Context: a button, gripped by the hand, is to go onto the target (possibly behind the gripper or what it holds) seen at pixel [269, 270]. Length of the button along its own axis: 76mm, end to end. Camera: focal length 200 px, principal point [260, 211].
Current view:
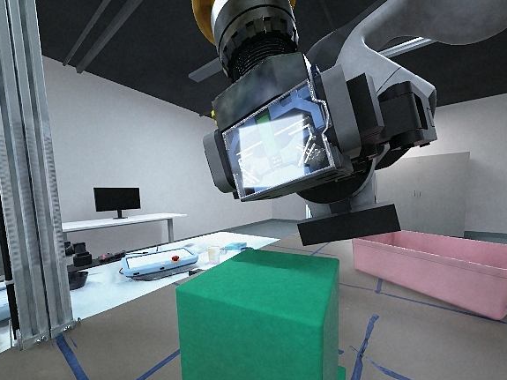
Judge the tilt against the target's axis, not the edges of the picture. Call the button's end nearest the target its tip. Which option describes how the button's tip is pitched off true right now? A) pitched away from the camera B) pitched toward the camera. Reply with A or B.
B
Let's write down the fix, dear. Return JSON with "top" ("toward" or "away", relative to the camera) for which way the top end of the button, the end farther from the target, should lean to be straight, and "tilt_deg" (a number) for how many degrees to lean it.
{"top": "toward", "tilt_deg": 6}
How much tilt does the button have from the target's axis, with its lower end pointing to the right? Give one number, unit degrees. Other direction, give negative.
14
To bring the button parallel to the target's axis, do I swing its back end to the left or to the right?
Right
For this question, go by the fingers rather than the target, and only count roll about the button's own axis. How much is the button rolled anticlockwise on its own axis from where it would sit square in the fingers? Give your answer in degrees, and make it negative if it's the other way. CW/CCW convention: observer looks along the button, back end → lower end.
-7
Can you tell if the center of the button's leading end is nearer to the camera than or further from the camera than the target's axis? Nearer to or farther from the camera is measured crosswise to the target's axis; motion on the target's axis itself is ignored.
Nearer
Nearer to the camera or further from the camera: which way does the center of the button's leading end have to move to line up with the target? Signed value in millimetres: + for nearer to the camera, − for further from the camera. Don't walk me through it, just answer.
-3.0
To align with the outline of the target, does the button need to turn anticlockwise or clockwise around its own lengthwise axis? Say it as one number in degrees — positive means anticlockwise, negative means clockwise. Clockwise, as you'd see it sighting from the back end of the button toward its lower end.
7
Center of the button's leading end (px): [297, 188]
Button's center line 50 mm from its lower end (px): [261, 55]
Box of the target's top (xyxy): [173, 247, 340, 325]
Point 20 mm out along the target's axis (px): [268, 218]
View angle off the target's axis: 68°
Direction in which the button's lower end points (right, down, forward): [0.25, 0.97, -0.04]
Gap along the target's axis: 31.2 mm
